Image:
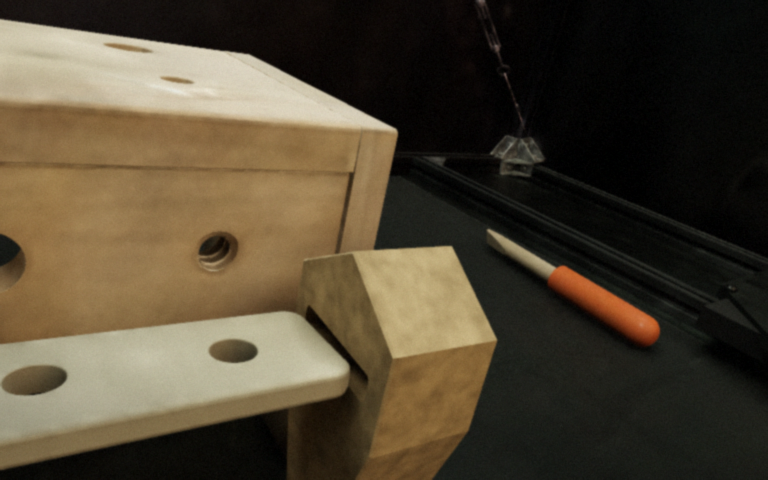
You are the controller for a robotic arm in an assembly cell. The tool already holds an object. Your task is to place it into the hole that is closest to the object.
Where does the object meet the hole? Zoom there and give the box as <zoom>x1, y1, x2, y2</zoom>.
<zoom>50, 20, 510, 480</zoom>
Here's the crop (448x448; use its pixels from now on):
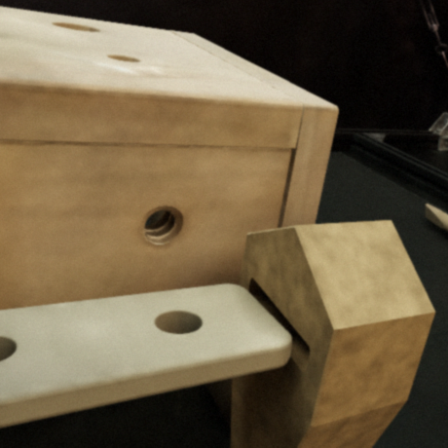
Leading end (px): [267, 320]
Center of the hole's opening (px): [275, 321]
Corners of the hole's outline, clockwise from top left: [251, 275], [311, 348], [304, 375], [247, 299]
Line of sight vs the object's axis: 63.0 degrees
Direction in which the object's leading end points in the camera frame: [0.83, -0.04, 0.56]
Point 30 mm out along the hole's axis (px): [147, 341]
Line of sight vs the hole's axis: 62.9 degrees
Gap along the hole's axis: 1.4 mm
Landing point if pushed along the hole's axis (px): [272, 319]
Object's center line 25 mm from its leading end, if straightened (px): [162, 336]
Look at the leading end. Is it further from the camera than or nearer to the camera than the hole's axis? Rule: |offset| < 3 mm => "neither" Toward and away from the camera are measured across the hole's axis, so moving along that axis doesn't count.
neither
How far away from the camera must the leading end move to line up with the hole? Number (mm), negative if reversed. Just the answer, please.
-1.5
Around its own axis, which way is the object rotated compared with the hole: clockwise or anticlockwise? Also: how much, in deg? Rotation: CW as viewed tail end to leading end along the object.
4.9 degrees anticlockwise
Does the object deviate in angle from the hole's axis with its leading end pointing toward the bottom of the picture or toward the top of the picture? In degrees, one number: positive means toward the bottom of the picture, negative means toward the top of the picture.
-0.4
